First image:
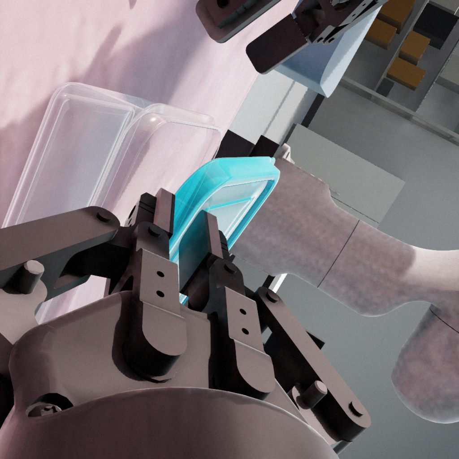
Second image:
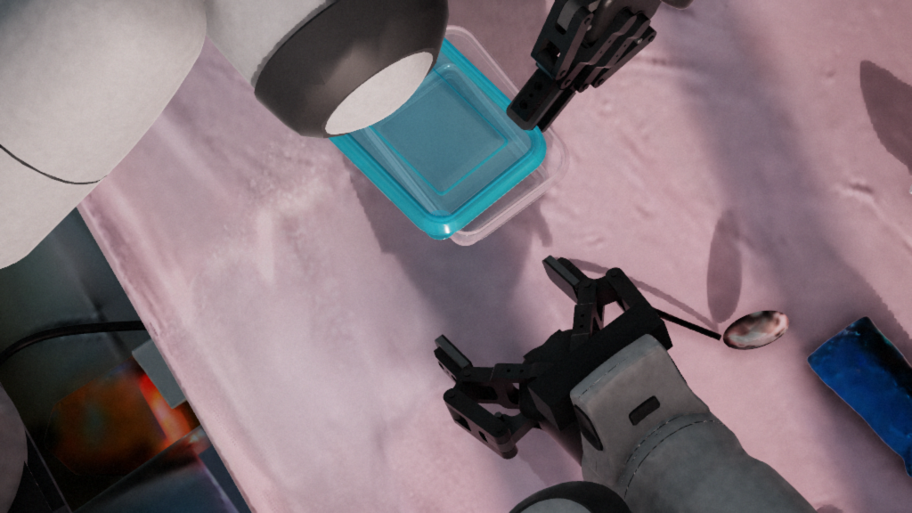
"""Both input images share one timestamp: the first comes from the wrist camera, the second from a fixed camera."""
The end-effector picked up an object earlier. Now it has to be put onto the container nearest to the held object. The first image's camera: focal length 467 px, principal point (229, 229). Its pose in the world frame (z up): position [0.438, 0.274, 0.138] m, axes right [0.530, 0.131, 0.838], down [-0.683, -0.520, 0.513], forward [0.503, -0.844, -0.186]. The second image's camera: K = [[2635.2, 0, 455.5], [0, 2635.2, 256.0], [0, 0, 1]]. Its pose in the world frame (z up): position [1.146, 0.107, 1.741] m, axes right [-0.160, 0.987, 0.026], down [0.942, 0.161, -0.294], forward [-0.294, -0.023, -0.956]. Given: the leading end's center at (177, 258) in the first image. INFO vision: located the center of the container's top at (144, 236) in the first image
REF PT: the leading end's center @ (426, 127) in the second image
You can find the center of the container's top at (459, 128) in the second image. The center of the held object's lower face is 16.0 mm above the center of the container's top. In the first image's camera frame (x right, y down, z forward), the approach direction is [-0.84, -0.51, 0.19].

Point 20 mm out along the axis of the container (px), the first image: (175, 255)
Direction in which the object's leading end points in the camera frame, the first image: [-0.74, -0.64, 0.23]
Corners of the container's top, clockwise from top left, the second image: (341, 96), (456, 14), (578, 160), (462, 246)
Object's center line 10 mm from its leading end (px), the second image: (426, 120)
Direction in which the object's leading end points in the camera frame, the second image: [-0.01, 0.45, 0.89]
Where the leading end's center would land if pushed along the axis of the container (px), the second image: (426, 135)
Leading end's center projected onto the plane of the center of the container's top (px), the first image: (154, 244)

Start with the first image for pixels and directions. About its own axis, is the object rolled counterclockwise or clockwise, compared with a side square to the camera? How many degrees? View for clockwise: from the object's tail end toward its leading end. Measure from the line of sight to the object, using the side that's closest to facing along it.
Counterclockwise, 29.5 degrees

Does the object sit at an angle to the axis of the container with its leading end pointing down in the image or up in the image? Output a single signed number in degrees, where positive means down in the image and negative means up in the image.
-9.4

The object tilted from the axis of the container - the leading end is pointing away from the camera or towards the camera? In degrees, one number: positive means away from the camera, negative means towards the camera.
1.5

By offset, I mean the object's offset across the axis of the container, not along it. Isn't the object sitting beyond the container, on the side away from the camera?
Yes

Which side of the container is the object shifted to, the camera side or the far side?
The far side, 23.0 mm.

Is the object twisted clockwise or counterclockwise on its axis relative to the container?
Counterclockwise

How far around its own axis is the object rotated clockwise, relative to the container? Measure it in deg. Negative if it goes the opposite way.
-4.2
